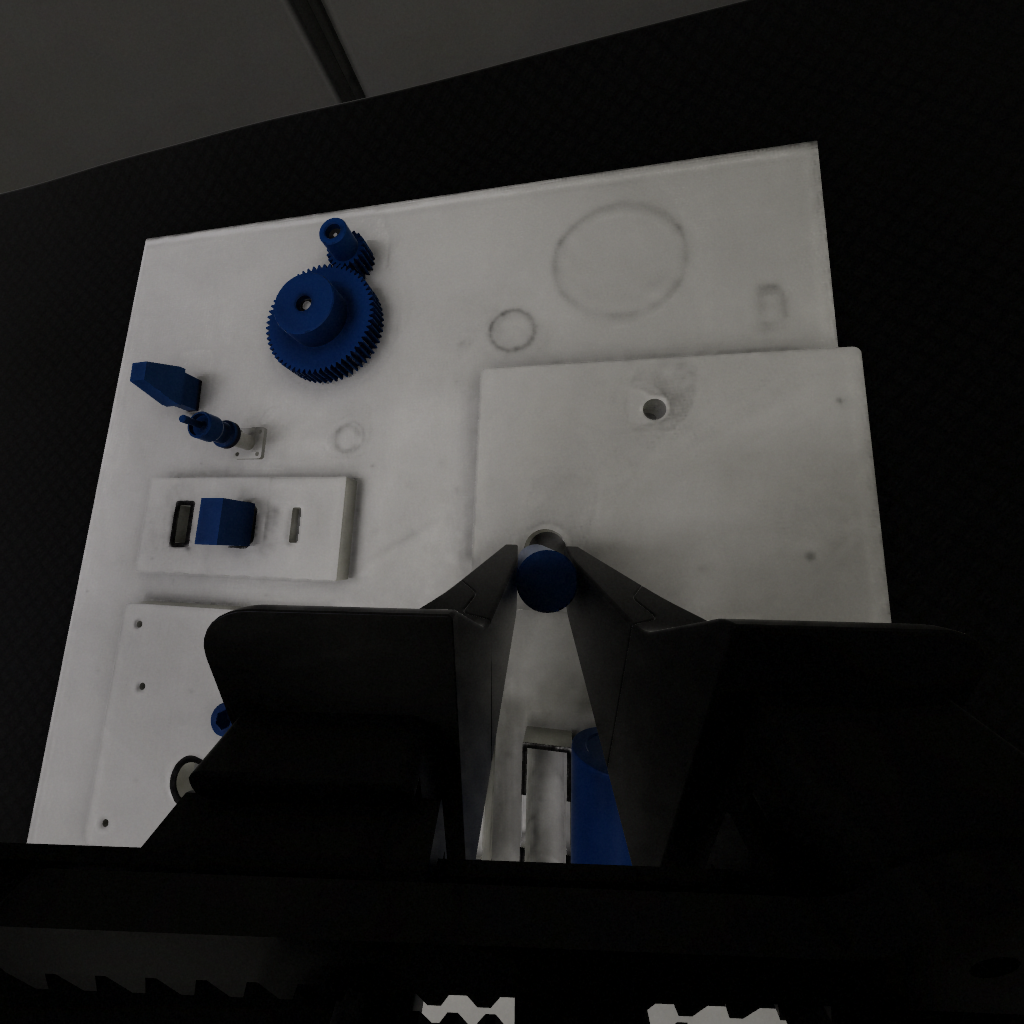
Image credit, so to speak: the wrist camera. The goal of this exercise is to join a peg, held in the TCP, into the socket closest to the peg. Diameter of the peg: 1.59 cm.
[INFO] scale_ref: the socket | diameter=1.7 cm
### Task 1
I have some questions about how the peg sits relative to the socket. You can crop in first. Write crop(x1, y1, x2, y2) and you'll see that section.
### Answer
crop(440, 490, 580, 630)
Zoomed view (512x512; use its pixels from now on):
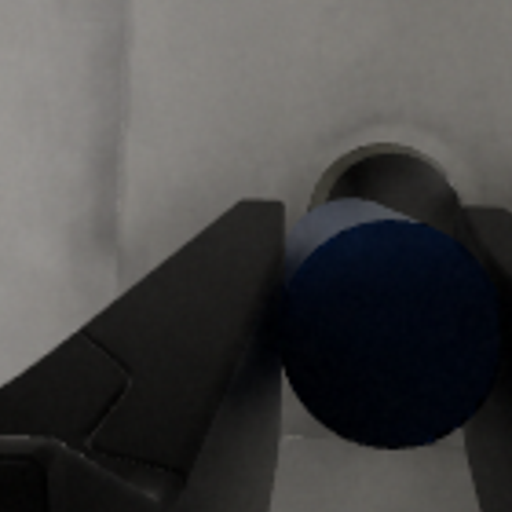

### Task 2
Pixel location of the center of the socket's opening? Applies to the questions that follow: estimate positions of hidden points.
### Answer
(384, 220)

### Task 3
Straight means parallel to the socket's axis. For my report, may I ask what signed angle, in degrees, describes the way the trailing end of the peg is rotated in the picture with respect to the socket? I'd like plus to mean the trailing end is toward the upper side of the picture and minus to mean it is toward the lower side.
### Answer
-4°

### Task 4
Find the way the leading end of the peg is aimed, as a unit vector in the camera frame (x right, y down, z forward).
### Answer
[0.01, 0.06, 1.00]

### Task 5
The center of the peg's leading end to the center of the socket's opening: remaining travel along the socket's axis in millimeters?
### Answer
Can't tell exactly from nearly end-on: probably 0 to 11 mm. A look from the side would settle it.

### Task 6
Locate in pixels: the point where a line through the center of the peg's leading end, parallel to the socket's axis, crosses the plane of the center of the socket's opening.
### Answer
(353, 271)

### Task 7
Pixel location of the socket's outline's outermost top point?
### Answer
(383, 143)

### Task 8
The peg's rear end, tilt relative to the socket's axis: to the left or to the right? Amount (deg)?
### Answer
right, 8 degrees

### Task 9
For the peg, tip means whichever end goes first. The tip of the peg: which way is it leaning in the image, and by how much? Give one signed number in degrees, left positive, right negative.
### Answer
8°

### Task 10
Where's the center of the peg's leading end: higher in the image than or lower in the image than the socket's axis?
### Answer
lower

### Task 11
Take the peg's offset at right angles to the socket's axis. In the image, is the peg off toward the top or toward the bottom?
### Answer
Bottom

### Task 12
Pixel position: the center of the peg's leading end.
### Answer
(350, 271)

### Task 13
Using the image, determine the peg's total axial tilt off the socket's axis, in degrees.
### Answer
9 degrees
